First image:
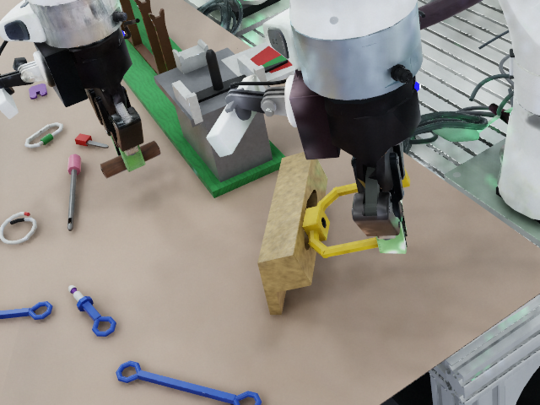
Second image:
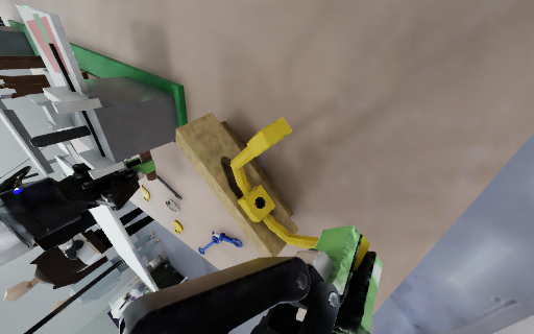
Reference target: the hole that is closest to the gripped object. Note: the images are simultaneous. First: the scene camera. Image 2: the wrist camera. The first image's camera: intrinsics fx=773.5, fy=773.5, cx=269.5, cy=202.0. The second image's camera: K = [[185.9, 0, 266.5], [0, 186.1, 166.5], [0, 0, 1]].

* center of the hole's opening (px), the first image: (311, 218)
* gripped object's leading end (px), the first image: (308, 226)
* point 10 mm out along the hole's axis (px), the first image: (320, 216)
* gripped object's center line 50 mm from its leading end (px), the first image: (357, 215)
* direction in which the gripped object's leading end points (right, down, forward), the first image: [-0.88, 0.21, 0.42]
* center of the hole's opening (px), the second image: (247, 190)
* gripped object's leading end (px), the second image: (253, 204)
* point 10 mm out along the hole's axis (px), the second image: (250, 188)
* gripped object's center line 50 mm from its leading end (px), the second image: (278, 199)
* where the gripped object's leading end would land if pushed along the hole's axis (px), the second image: (253, 204)
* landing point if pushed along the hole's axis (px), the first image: (307, 226)
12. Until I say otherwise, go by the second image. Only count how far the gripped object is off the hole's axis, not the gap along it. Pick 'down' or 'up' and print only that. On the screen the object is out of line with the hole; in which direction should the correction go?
up
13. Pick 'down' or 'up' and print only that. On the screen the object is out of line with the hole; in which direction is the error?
down
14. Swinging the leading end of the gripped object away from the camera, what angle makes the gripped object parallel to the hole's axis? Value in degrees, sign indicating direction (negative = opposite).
0
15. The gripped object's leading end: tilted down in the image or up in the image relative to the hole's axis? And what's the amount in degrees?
up, 2°
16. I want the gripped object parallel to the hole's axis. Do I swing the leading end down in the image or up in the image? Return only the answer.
down
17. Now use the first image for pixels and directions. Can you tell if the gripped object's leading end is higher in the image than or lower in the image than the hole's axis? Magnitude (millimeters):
lower, 6.3 mm
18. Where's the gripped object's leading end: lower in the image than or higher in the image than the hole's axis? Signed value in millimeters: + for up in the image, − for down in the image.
-6.3
